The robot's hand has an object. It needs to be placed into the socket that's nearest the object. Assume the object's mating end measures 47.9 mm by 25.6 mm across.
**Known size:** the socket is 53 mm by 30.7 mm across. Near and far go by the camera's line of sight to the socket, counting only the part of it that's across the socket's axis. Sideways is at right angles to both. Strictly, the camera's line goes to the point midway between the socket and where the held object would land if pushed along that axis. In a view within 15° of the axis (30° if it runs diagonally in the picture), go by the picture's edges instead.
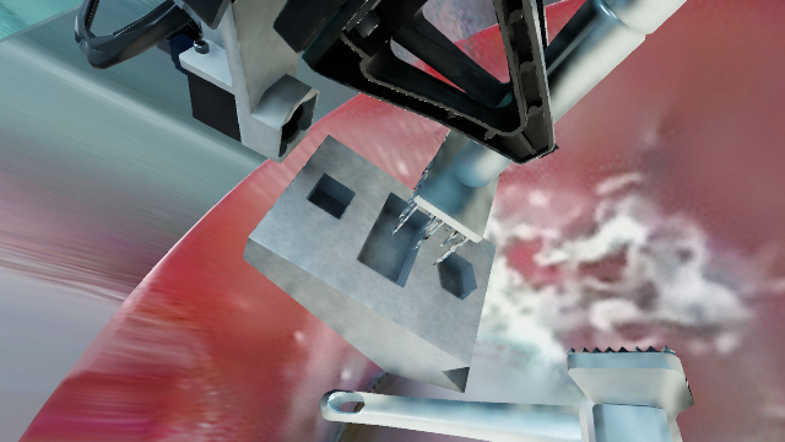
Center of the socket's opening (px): (396, 236)
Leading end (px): (426, 217)
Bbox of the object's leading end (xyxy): [388, 175, 458, 266]
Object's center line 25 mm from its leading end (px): (454, 187)
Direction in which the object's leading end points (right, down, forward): [-0.42, 0.51, 0.75]
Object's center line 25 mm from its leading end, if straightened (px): (456, 191)
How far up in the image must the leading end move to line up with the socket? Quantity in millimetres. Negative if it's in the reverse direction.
3
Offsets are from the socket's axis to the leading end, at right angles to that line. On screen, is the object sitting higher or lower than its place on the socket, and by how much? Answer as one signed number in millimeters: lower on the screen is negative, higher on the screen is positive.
-3 mm
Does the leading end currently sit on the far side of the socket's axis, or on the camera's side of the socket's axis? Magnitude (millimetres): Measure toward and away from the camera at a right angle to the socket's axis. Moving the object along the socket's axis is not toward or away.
4 mm to the camera's side
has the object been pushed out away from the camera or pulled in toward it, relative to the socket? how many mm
pulled in toward the camera, 4 mm
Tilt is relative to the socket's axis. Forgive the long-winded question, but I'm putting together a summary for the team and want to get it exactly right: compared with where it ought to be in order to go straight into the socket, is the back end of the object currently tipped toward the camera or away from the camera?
Away
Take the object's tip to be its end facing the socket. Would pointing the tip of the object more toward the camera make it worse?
Yes
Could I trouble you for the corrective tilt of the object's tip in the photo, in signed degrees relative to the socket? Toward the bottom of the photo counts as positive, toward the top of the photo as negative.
-4°
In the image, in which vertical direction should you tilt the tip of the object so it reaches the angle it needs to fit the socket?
Up
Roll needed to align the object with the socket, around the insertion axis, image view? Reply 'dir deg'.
ccw 3
